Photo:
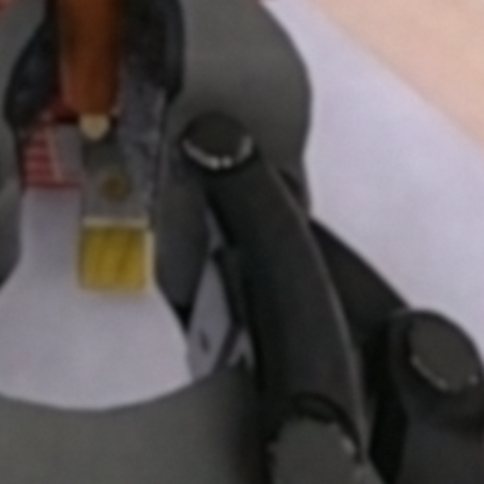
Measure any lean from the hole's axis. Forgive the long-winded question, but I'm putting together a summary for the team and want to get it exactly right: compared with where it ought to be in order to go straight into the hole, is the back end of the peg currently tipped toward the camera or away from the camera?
Away
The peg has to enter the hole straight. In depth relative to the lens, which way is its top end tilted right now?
Away from the lens
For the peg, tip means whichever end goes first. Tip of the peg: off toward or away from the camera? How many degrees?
Toward, 11°
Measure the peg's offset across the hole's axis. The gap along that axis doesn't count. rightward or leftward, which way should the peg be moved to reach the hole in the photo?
rightward
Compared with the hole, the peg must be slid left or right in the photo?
Right
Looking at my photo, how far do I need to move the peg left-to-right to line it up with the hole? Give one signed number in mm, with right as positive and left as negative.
+4.6 mm
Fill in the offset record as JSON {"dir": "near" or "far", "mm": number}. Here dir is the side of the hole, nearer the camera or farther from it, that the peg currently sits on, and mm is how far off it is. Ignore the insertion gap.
{"dir": "far", "mm": 6.3}
